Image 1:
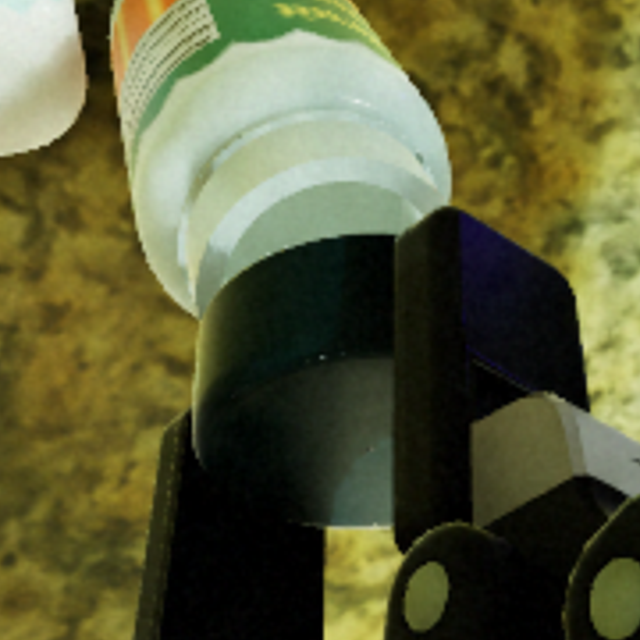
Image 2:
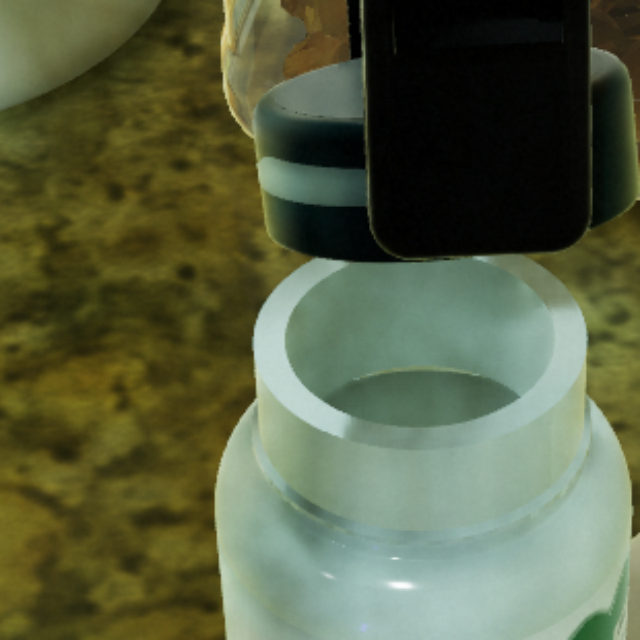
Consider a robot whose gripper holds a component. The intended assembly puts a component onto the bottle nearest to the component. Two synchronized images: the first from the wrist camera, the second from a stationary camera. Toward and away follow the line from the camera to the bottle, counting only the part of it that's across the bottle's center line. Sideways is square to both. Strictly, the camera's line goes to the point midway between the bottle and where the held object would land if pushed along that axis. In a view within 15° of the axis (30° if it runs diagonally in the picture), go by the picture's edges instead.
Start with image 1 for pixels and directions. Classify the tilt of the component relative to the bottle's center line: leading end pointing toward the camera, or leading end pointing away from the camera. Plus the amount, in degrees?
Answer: toward, 16 deg
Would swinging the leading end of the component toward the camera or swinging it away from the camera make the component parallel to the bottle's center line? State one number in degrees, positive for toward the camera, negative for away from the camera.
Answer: -16
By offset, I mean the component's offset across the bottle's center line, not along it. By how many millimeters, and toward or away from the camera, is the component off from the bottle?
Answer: 4.7 mm toward the camera.
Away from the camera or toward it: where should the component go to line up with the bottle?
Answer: Away from it
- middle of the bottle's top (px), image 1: (333, 281)
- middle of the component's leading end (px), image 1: (364, 338)
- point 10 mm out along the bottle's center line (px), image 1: (350, 322)
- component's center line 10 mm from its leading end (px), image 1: (369, 412)
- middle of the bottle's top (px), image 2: (419, 334)
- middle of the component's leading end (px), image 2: (452, 208)
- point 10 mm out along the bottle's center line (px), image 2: (418, 266)
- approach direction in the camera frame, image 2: [0.04, 0.77, 0.63]
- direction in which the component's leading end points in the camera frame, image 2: [0.12, 0.95, 0.27]
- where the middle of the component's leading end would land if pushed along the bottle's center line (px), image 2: (452, 351)
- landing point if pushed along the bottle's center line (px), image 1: (327, 253)
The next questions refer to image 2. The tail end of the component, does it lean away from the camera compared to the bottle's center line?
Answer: yes
